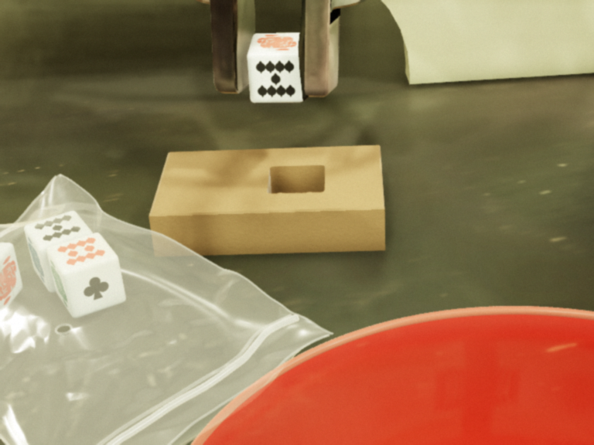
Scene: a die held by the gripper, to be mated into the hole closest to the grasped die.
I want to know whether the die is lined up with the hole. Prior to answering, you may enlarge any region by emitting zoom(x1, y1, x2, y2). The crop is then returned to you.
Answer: zoom(160, 10, 380, 230)
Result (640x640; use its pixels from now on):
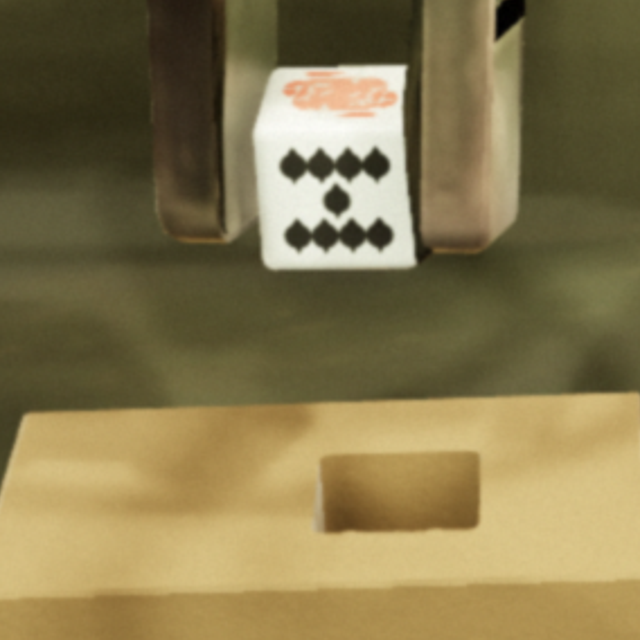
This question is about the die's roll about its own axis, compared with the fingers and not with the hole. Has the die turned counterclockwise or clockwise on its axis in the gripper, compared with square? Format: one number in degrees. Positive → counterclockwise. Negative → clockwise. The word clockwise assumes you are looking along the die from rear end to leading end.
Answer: 8.4
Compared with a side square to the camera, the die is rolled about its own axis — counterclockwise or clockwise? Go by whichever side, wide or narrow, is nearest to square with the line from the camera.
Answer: Clockwise
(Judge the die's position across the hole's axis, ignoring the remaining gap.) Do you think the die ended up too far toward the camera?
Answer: No
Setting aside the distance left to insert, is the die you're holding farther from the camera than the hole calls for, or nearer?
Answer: Farther
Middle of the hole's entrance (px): (397, 491)
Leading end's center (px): (348, 238)
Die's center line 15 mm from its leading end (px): (338, 101)
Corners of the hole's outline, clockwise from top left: (320, 455), (481, 449), (479, 529), (310, 534)
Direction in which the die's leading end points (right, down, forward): [0.06, 0.85, 0.53]
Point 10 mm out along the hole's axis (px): (392, 406)
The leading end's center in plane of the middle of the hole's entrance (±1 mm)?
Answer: No
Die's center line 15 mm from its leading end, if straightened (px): (338, 100)
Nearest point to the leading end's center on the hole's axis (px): (382, 257)
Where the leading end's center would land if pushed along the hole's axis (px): (364, 470)
